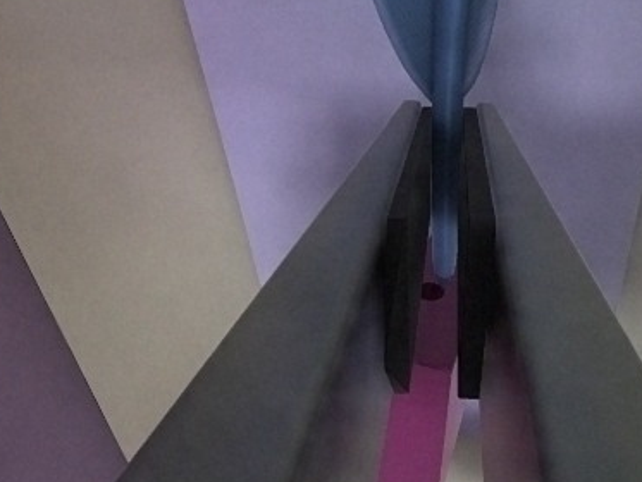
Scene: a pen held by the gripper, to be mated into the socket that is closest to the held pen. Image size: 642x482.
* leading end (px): (443, 291)
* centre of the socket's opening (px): (430, 291)
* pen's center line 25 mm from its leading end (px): (443, 227)
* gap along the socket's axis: 2.6 mm
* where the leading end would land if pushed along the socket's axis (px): (443, 297)
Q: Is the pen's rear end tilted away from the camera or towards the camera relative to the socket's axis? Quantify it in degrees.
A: 12° towards
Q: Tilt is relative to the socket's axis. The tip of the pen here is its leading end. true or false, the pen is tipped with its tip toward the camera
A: false
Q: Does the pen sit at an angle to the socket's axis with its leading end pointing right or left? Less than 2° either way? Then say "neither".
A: right
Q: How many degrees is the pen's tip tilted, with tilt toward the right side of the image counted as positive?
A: 4°
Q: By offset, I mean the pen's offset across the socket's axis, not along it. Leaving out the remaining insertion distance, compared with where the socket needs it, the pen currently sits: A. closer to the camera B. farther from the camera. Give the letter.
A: A
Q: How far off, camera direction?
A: 2.5 mm too close to the camera.
